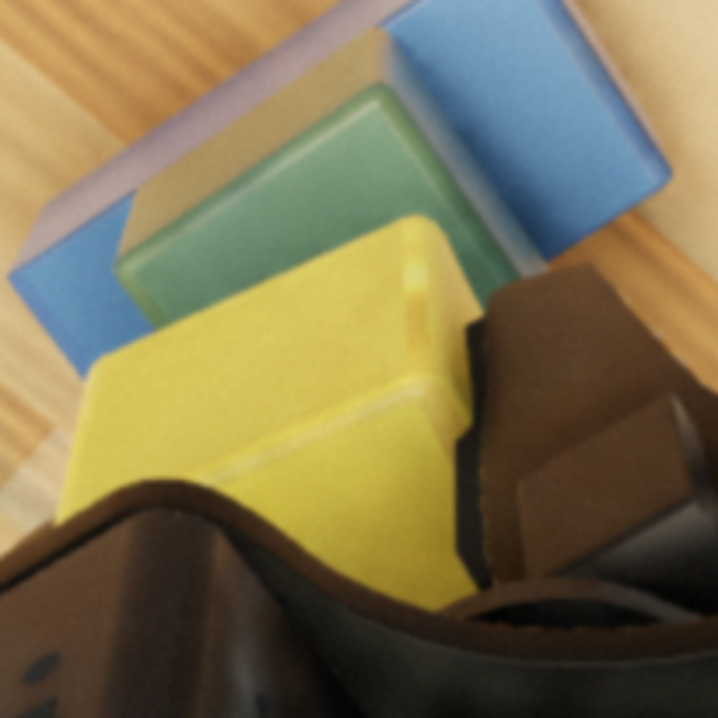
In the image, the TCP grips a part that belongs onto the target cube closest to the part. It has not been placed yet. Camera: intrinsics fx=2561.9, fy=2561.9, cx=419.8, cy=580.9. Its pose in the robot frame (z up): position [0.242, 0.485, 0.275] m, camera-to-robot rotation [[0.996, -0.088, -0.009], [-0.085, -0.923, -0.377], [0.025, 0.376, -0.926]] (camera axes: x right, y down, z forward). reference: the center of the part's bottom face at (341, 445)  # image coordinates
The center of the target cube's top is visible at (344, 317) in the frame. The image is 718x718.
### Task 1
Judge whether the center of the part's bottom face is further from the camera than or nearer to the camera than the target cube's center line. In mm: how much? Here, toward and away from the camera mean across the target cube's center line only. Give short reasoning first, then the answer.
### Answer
Leading end at (341, 445), target cube at (344, 317)
Gap along the axis ≈ 27.3 mm
Pushed straight on, it lands at (342, 343)
Its miss has a component of 25.5 px further from the camera
Scale that way ≈ 11.05 px/mm
Offset = 25.5 / 11.05 = 2.3 mm
Answer: 2.3 mm further
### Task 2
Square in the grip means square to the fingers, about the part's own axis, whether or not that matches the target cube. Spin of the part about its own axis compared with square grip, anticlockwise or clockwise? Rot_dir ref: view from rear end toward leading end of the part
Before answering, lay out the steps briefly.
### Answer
Across its leading end, its midline runs from (172, 520) to (516, 368)
Square in the fingers, that would run from (185, 538) to (504, 348)
So it's rolled about 7° clockwise
Answer: Clockwise
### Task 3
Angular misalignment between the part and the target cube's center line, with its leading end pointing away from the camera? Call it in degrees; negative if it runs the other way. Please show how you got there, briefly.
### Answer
Leading end at (341, 445)
10 mm back along its center line: (340, 506)
If it were straight, that would be at (341, 489)
The difference has a component of 17.1 px further from the camera
At about 12.69 px/mm, that's 17.1 / 12.69 = 1.3 mm
Its rear end leans asin(1.3 / 10) = 7° that way, so its leading end points nearer to the camera
Answer: -7
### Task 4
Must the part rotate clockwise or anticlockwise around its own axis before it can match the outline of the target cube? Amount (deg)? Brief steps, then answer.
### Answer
Across its leading end, its midline runs from (172, 520) to (516, 368)
Matched to the target cube, that would run from (187, 541) to (502, 345)
So it's rolled about 8° clockwise
Answer: 8° anticlockwise
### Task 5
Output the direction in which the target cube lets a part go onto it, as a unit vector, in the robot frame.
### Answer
[0.00, 0.00, -1.00]
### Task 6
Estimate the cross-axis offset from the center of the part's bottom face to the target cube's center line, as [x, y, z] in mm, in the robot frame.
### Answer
[0.4, 2.3, 0.0]
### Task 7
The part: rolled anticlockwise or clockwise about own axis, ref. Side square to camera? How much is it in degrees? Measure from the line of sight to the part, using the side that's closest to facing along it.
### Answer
28° anticlockwise
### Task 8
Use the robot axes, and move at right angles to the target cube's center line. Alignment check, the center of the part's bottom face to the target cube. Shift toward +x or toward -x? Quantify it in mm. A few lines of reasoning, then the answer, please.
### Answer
Move to the right ≈ 0.2 mm, along [0.99, -0.11, 0.00]
Move further from the camera ≈ -2.3 mm, along [-0.11, -0.99, 0.00]
x: 0.2 × 0.99 + -2.3 × -0.11 = 0.5 mm
Answer: 0.5 mm +x
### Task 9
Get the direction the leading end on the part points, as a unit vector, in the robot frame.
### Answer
[0.02, 0.13, -0.99]
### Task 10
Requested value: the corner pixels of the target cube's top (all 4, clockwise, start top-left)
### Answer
(105, 270), (383, 78), (580, 364), (308, 540)
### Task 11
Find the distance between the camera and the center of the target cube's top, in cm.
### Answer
22.4 cm
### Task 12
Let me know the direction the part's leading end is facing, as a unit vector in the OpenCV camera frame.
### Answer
[-0.02, -0.50, 0.87]
